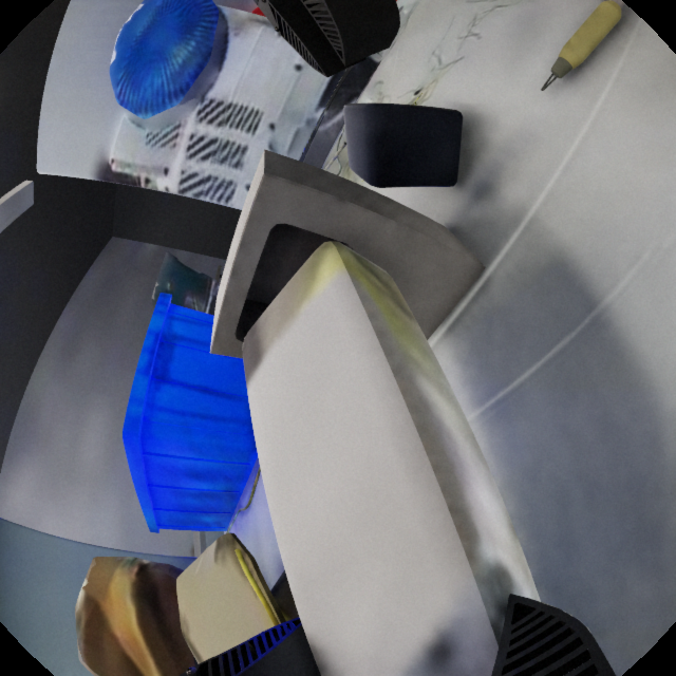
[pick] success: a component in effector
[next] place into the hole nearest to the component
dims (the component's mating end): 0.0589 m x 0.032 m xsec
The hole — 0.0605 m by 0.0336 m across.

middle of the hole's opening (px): [288, 296]
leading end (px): [310, 303]
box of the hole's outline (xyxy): [232, 220, 358, 351]
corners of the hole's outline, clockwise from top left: [274, 220], [358, 247], [300, 351], [232, 340]
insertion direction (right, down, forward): [-0.21, -0.71, 0.67]
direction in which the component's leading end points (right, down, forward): [-0.28, -0.78, 0.56]
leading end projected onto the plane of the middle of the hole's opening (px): [306, 287]
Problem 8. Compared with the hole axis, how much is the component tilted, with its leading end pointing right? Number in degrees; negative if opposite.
-4
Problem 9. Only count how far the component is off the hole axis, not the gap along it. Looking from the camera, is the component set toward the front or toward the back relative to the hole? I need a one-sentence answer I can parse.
It is set toward the front.
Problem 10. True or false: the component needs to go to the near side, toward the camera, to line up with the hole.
False
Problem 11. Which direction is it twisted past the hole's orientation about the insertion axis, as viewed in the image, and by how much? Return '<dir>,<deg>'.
clockwise,14
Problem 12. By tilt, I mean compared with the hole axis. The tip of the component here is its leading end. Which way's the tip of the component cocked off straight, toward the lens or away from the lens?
Toward
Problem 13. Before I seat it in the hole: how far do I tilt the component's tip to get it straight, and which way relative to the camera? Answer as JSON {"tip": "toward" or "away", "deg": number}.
{"tip": "away", "deg": 8}
